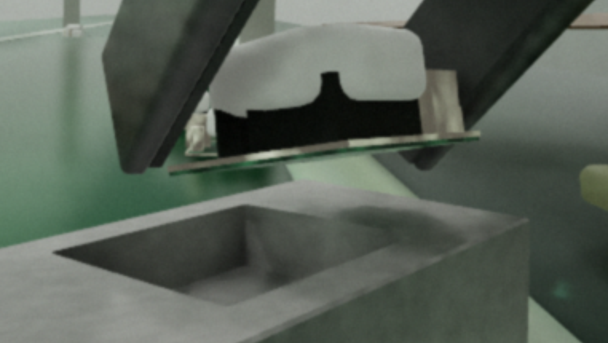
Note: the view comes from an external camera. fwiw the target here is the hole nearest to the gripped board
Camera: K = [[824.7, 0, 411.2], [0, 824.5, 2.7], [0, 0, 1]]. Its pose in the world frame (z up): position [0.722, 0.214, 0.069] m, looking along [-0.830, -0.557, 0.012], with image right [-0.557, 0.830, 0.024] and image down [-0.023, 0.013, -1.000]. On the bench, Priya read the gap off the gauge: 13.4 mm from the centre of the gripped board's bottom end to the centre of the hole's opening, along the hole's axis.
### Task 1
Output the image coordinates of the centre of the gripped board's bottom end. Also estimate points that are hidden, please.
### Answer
(334, 157)

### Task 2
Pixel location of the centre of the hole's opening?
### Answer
(241, 243)

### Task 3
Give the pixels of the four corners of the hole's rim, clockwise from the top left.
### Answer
(49, 252), (251, 202), (414, 236), (227, 307)

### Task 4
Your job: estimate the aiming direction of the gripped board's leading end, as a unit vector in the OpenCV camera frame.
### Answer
[0.12, 0.98, -0.19]

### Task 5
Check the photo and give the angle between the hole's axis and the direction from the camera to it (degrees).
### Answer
74 degrees

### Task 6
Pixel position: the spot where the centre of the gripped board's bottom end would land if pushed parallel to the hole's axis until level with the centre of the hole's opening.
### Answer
(333, 233)

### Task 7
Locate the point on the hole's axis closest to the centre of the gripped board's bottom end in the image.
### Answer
(243, 162)

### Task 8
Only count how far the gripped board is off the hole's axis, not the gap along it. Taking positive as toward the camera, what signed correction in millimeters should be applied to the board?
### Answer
+5.3 mm

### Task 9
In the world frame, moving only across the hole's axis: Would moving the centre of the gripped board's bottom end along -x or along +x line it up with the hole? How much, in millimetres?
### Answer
+x, 14.2 mm

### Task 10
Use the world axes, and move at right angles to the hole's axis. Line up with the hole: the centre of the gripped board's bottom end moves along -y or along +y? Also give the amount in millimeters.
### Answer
-y, 7.9 mm

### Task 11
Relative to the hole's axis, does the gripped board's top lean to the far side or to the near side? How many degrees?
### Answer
far side, 11 degrees

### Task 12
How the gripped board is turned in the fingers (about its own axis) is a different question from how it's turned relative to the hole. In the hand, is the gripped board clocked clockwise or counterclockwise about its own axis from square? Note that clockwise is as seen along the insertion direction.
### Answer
counterclockwise

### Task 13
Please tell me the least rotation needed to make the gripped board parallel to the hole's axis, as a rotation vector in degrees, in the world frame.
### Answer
[-12, 4, 0]

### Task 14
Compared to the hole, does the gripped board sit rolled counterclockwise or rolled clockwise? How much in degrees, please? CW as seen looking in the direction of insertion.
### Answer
counterclockwise, 1 degree

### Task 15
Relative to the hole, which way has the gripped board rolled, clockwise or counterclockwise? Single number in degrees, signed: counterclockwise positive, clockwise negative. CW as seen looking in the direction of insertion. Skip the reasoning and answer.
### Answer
1

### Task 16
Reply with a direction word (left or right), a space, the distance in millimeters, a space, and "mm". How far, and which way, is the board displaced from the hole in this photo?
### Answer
right 15.3 mm

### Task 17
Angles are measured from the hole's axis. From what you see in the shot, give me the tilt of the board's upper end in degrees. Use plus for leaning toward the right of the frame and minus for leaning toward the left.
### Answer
-7°

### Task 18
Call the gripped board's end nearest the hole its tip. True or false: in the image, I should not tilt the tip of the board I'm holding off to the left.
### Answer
False

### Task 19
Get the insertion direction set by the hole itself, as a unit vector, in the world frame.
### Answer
[0.00, 0.00, -1.00]
